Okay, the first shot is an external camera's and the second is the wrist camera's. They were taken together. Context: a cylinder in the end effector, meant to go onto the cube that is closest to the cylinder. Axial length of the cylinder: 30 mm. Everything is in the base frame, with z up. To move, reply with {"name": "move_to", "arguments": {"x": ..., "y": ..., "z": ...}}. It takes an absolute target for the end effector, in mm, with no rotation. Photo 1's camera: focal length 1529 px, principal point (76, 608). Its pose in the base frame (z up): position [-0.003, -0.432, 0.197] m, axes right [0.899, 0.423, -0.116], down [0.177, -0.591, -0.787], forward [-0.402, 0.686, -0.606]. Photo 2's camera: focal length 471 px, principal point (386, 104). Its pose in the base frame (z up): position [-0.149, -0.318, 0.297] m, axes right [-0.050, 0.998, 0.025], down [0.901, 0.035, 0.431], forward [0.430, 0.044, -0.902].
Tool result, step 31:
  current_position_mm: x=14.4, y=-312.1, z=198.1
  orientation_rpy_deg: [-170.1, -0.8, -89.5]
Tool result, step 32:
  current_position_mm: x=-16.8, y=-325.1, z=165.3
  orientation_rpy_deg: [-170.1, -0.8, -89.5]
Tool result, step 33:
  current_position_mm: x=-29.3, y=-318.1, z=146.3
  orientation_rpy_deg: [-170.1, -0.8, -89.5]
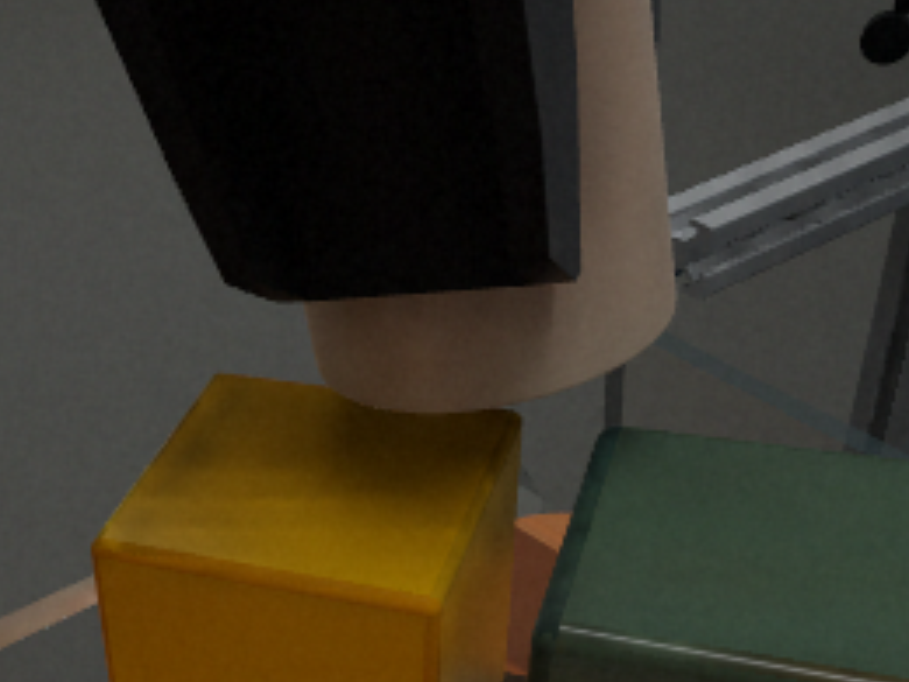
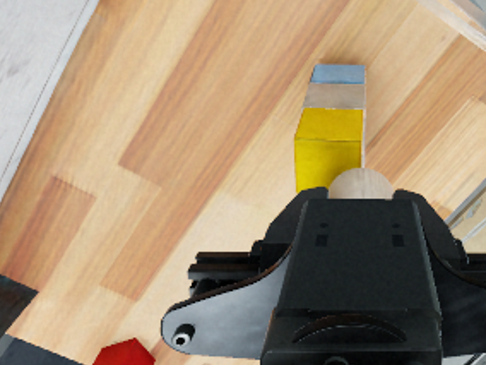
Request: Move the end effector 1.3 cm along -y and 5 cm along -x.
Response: {"name": "move_to", "arguments": {"x": -79.3, "y": -331.1, "z": 146.3}}
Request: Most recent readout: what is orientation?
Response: [-170.1, -0.8, -89.5]
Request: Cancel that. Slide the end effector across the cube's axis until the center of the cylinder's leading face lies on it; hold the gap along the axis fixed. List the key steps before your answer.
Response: Now at x=-29.3, y=-318.1, z=146.3
Move by x=-10.6, y=-14.4, z=0.0
x: -29.3 - 10.6 = -39.9
y: -318.1 - 14.4 = -332.5
z: 146.3 + 0.0 = 146.3
=> {"name": "move_to", "arguments": {"x": -39.9, "y": -332.5, "z": 146.3}}
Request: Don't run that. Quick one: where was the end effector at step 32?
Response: x=-16.8, y=-325.1, z=165.3
